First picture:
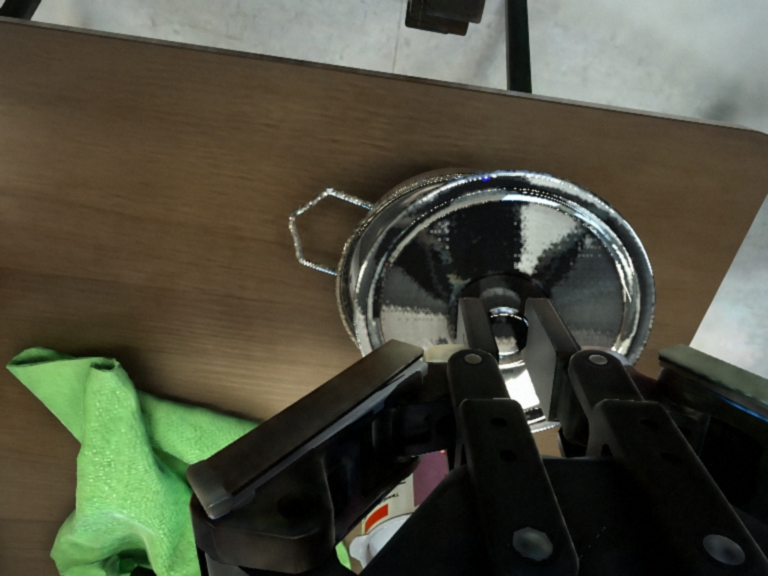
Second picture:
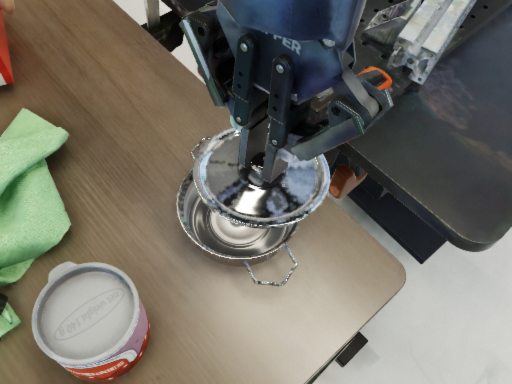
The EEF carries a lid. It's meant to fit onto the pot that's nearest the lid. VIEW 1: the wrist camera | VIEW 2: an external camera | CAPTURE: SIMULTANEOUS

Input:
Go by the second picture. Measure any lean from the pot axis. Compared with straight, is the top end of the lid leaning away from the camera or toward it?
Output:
Away

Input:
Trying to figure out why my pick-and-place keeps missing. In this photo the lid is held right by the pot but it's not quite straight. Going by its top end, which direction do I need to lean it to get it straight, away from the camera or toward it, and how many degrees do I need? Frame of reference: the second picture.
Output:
Toward the camera, 6°

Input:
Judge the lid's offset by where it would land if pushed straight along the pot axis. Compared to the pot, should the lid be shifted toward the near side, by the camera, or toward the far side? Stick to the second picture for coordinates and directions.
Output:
Toward the near side, 3.5 mm.

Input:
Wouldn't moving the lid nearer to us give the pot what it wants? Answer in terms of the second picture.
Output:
Yes

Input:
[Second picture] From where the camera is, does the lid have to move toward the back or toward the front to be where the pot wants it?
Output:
front

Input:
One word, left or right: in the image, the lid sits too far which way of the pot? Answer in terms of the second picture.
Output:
right

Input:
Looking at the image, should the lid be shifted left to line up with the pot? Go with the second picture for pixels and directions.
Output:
Yes

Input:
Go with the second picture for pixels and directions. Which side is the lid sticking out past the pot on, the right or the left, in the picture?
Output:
right
